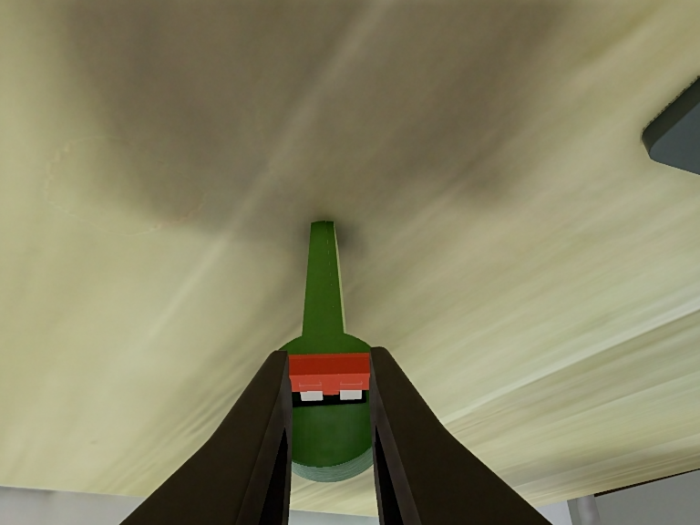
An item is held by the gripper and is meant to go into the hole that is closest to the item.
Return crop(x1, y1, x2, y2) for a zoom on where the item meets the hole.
crop(270, 280, 460, 470)
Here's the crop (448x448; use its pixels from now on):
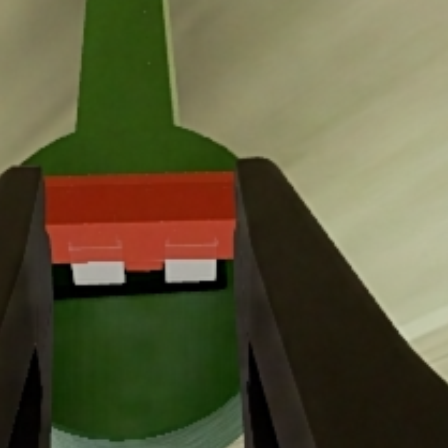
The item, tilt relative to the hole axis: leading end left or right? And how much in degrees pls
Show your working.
Leading end at (145, 279)
10 mm back along its center line: (142, 240)
If it were straight, that would be at (133, 240)
The difference has a component of 8.9 px right
At about 11.14 px/mm, that's 8.9 / 11.14 = 0.8 mm
Its tail end leans asin(0.8 / 10) = 5° that way, so its leading end points left
So: 5° left
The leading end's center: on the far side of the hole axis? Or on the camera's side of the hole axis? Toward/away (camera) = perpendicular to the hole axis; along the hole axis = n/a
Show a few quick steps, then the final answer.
Leading end at (145, 279), hole at (125, 267)
Gap along the axis ≈ 1.1 mm
Pushed straight in, it lands at (146, 283)
Its miss has a component of 22.8 px towards the camera
Scale that way ≈ 9.75 px/mm
Offset = 22.8 / 9.75 = 2.3 mm
So: camera's side
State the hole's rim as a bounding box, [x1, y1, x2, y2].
[23, 233, 227, 301]
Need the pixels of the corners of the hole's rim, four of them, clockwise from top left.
(26, 245), (224, 233), (227, 289), (23, 301)
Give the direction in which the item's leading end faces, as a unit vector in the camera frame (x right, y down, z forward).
[-0.01, 0.56, 0.83]
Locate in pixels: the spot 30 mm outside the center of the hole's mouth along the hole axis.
(80, 129)
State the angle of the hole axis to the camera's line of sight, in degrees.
22
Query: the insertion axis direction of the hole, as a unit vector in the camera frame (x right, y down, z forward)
[0.08, 0.56, 0.83]
